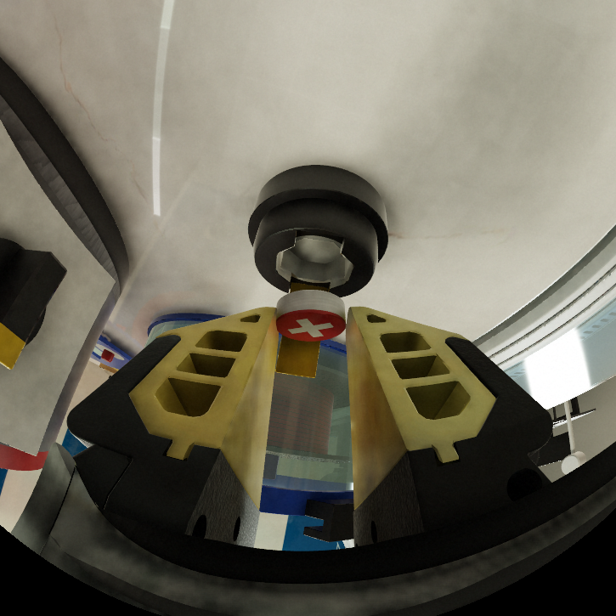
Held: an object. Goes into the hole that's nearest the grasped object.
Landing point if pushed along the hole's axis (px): (314, 274)
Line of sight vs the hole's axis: 54 deg
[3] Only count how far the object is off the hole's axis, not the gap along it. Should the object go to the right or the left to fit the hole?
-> It should go to the left.
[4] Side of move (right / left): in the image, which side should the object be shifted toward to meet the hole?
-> Left
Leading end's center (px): (310, 306)
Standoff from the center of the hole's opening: 12.9 mm
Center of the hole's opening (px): (314, 266)
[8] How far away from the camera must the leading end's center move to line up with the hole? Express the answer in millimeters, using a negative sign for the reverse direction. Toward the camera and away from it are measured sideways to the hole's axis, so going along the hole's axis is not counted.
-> -4.9
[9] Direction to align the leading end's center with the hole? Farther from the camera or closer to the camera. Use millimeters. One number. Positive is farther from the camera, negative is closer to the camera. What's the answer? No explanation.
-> -4.9
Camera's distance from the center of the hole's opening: 10.7 cm
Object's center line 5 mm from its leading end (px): (310, 320)
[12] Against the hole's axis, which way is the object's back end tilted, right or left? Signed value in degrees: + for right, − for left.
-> +6
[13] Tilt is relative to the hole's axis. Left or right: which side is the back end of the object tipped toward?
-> Right
